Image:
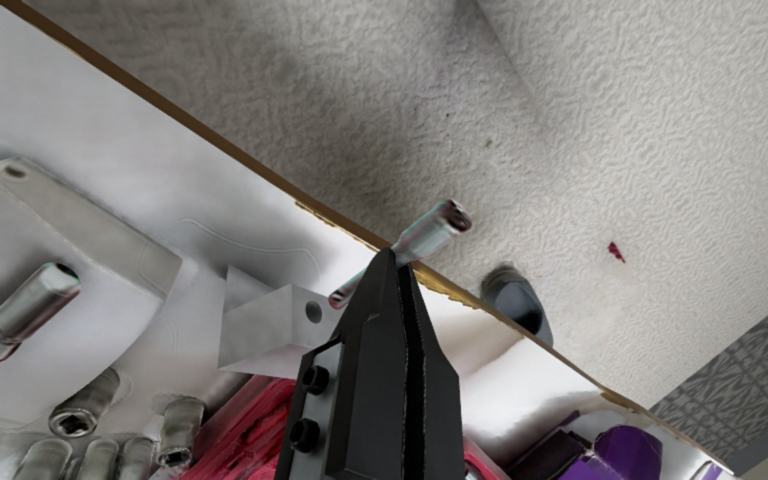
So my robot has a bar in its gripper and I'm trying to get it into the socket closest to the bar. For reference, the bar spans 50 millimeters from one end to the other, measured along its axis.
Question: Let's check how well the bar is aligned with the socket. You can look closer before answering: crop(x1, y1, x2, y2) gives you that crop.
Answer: crop(280, 260, 380, 360)
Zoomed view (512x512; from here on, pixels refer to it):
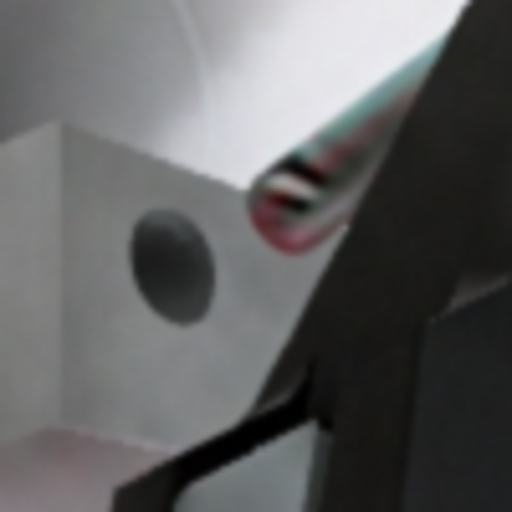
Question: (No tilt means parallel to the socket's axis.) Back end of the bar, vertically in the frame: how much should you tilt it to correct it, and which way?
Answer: 11°, down
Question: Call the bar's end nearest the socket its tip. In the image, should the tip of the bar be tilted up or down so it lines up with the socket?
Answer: up
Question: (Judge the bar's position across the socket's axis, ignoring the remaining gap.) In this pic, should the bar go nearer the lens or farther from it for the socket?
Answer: Nearer
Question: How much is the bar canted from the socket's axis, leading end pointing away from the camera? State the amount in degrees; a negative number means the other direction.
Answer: 1
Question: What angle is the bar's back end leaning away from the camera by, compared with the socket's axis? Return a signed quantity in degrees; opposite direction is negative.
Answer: -1
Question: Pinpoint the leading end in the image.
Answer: (275, 219)
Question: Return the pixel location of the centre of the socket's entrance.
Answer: (173, 265)
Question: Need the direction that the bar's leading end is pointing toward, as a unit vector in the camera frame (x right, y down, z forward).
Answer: [-0.72, 0.54, 0.44]
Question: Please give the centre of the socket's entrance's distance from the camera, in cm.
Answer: 12.6 cm
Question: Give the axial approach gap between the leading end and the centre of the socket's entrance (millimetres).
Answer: 5
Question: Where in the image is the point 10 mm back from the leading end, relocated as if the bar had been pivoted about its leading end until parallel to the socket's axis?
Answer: (406, 168)
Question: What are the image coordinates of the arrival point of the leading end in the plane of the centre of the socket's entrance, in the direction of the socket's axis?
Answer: (207, 246)
